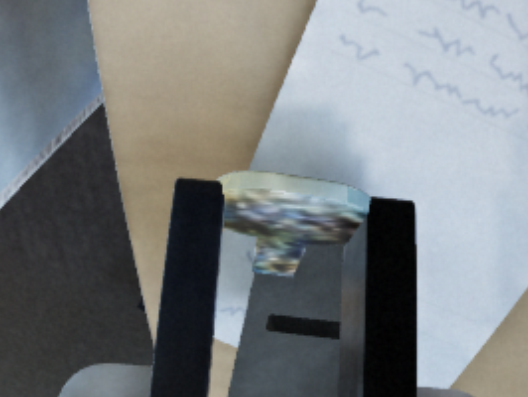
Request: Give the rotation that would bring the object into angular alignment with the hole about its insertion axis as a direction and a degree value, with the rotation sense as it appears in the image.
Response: clockwise 3 deg
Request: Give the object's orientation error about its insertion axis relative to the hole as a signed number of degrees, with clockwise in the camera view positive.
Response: -3°
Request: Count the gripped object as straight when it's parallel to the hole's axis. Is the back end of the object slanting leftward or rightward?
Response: It slants rightward.
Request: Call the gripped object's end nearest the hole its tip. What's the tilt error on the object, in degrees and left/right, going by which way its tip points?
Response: 8° left
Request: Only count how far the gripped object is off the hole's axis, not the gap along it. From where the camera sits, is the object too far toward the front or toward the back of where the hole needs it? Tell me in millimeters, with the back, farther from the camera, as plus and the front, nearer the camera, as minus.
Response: +4 mm
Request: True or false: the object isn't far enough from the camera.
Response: False
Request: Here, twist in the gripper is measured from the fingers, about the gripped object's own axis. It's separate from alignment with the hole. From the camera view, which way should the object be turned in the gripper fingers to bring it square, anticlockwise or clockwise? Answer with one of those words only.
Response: anticlockwise
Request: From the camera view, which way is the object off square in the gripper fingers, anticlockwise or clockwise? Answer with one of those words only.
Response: clockwise
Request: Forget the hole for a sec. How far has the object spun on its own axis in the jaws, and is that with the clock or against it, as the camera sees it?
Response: 3 degrees with the clock
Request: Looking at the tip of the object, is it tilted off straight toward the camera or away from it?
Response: Away
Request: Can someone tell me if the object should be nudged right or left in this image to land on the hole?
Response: It should be nudged right.
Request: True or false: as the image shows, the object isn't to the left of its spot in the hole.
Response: False
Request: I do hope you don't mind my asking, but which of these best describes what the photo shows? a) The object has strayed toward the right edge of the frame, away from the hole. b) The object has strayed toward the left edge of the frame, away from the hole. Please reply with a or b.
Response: b
